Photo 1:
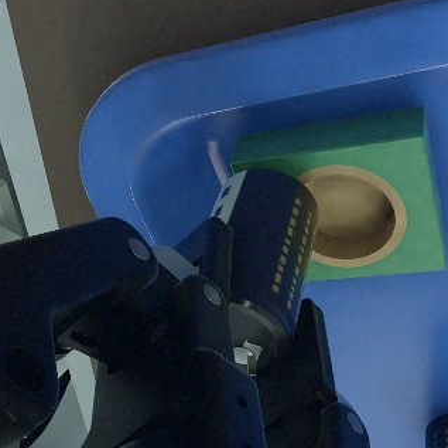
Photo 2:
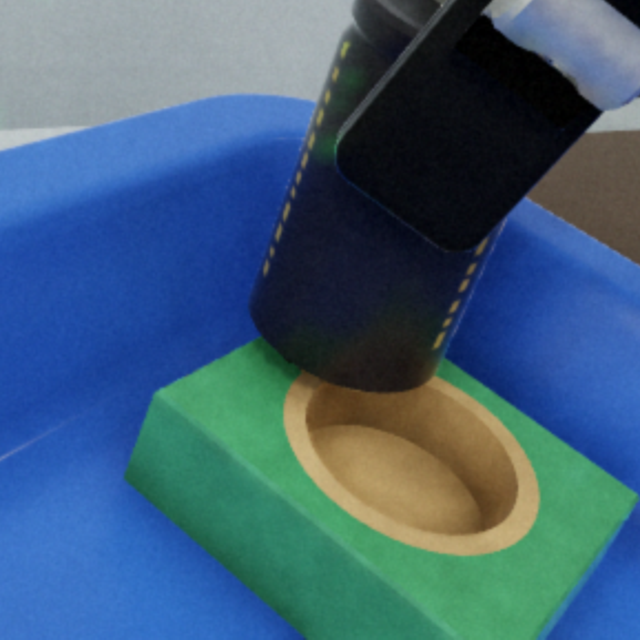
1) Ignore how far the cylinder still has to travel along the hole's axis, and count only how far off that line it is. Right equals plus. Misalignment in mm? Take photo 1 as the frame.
-21.6 mm
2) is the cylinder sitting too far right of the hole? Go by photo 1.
no
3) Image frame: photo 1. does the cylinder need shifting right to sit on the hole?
yes
